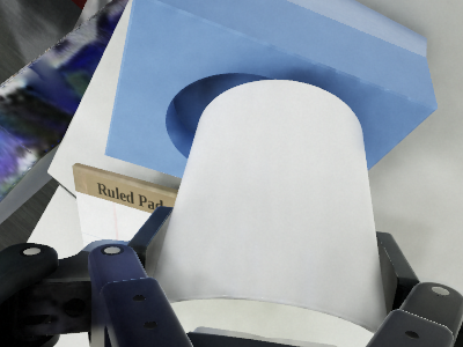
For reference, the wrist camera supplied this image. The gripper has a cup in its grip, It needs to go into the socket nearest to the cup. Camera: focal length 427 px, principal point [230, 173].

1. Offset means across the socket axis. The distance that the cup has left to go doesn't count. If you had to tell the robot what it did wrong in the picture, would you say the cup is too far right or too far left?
I'd say it's too far right.
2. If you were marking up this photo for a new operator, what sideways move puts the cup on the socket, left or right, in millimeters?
Left, 15 mm
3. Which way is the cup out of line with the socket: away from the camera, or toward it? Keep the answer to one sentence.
It is out of line toward the camera.
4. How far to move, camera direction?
10 mm away from the camera.
